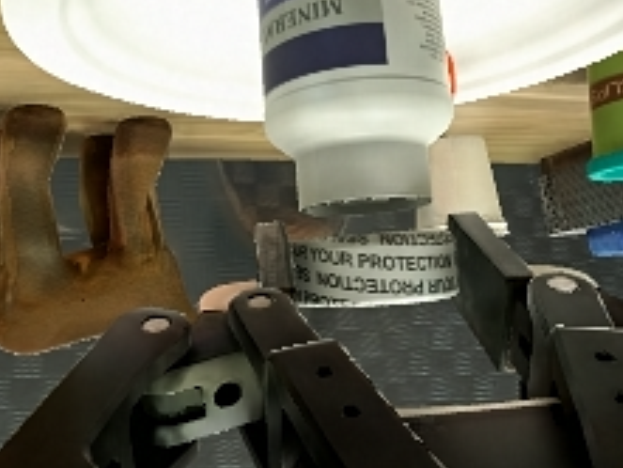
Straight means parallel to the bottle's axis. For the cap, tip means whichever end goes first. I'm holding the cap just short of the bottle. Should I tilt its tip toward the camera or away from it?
Away from the camera.
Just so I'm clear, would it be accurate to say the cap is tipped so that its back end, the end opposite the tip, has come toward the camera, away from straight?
No
